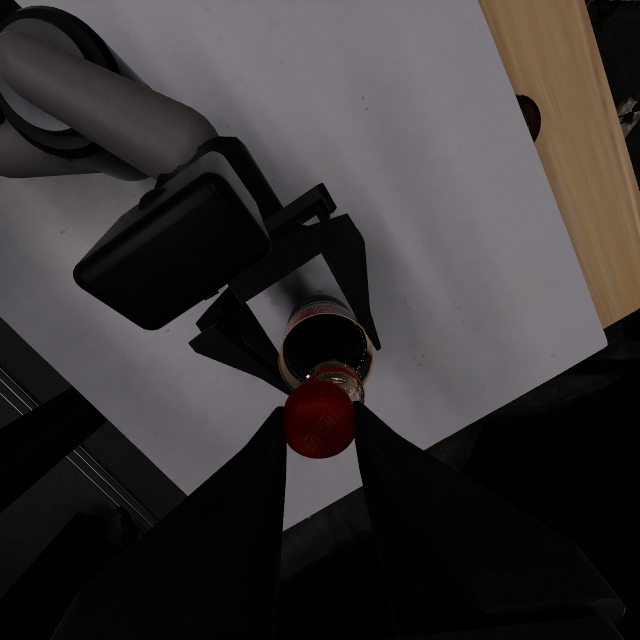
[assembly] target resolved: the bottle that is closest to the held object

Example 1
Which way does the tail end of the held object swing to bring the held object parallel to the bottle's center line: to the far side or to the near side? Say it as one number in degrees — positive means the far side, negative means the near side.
-2
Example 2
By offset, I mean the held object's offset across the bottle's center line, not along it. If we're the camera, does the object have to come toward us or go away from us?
away from us
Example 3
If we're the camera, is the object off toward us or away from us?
toward us
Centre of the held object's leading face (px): (318, 410)
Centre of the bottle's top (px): (336, 412)
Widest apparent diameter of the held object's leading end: 69 px
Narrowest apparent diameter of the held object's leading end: 59 px
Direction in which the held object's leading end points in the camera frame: [-0.06, -0.29, 0.96]
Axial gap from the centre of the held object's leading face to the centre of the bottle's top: 1 mm
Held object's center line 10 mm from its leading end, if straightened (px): (319, 425)
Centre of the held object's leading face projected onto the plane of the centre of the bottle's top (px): (318, 409)
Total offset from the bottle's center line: 8 mm
